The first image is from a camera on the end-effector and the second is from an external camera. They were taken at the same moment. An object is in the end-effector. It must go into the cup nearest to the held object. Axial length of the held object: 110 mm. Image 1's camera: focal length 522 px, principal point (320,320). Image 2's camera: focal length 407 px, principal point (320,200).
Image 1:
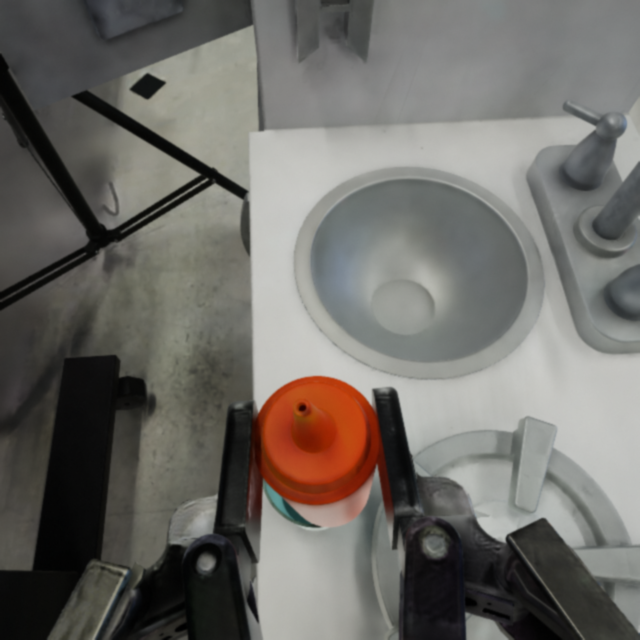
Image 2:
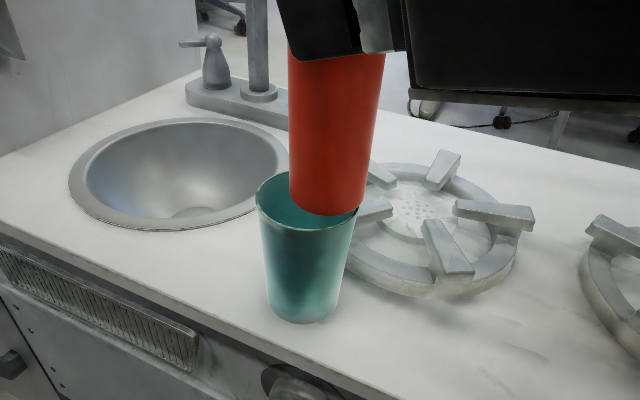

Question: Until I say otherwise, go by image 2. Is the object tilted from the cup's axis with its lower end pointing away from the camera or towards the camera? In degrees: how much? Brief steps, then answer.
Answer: If it were straight, the object would be seen about 55° from end-on
It's seen about 51° from end-on
Its rear end leans 55 - 51 = 4° towards the camera, so its lower end points away from the camera
Final answer: away, 4°
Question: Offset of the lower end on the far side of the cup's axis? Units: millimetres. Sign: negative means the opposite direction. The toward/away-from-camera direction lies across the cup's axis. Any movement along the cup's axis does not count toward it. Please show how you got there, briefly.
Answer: Lower end at (326,191), cup at (307,196)
Gap along the axis ≈ 2.0 mm
Pushed straight in, it lands at (326,195)
Its miss has a component of 2.5 px away from the camera
Scale that way ≈ 1.28 px/mm
Offset = 2.5 / 1.28 = 2.0 mm
Final answer: 2.0
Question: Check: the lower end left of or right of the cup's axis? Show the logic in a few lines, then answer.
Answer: Lower end at (326,191), cup at (307,196)
Gap along the axis ≈ 2.0 mm
Pushed straight in, it lands at (326,195)
Its miss has a component of 18.5 px right
Scale that way ≈ 2.2 px/mm
Offset = 18.5 / 2.2 = 8.4 mm
Final answer: right
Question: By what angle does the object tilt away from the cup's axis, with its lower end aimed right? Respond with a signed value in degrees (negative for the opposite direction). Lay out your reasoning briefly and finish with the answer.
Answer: Lower end at (326,191)
50 mm back along its center line: (334,88)
If it were straight, that would be at (336,84)
The difference has a component of 2.4 px left
At about 2.64 px/mm, that's 2.4 / 2.64 = 0.9 mm
Its rear end leans asin(0.9 / 50) = 1° that way, so its lower end points right
Final answer: 1
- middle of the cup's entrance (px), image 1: (316,468)
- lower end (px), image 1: (329,483)
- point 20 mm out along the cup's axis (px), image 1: (316,458)
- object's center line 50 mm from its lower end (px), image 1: (322,460)
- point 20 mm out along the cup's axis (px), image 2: (310,158)
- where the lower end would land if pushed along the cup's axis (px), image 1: (329,484)
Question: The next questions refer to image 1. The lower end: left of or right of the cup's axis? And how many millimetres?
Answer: right, 5.5 mm
